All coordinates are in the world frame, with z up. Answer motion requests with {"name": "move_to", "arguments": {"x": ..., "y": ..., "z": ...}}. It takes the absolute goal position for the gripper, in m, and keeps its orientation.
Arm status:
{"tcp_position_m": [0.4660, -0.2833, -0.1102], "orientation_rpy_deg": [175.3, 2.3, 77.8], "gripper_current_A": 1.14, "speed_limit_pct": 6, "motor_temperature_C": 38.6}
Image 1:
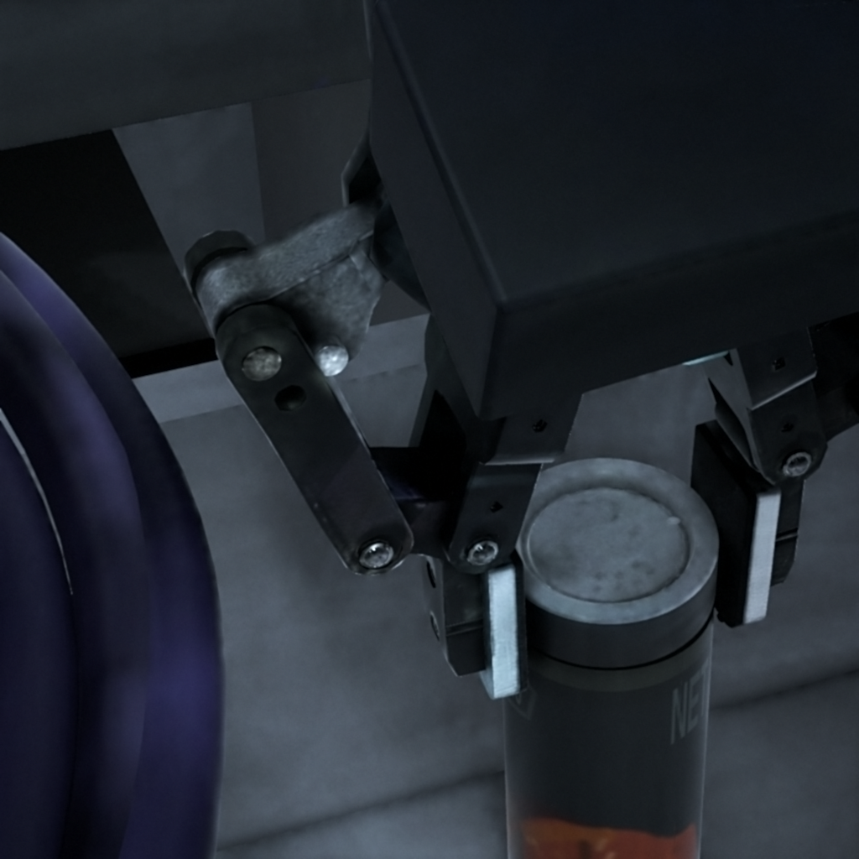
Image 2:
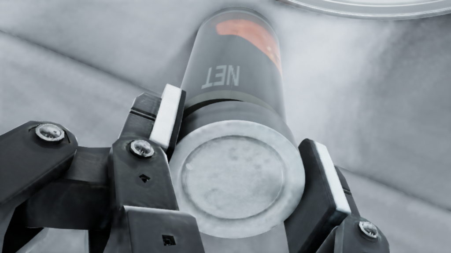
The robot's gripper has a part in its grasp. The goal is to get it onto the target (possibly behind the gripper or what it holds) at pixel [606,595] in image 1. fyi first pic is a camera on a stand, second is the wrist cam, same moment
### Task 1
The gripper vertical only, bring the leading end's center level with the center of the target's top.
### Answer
{"name": "move_to", "arguments": {"x": 0.4660, "y": -0.2833, "z": -0.1160}}

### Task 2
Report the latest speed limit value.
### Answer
6%
